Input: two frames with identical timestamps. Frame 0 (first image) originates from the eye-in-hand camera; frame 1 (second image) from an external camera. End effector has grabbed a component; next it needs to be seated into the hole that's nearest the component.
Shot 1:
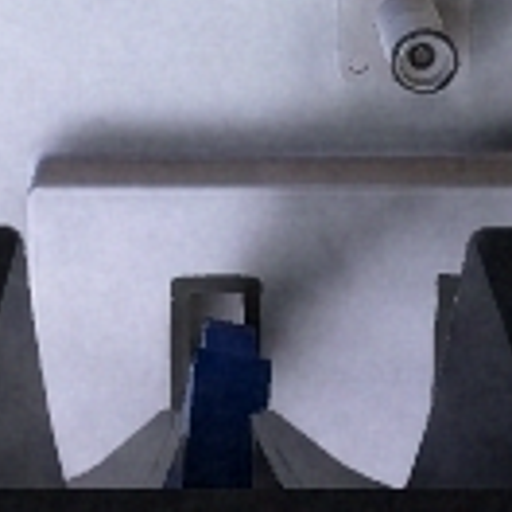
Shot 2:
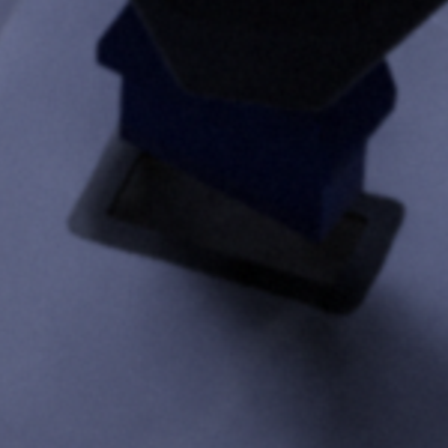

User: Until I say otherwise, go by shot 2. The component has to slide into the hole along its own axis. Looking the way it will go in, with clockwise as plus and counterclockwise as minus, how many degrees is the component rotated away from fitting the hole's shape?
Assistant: +10°
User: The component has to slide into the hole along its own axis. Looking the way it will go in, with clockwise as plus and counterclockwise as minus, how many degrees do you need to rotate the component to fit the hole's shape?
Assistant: -10°
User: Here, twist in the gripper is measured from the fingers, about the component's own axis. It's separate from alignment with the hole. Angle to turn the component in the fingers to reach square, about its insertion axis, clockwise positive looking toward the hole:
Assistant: -10°
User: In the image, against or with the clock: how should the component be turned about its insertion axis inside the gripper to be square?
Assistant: against the clock
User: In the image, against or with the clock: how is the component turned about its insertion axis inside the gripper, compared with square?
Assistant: with the clock
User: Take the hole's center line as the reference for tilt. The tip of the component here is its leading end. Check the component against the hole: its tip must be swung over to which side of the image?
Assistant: Right
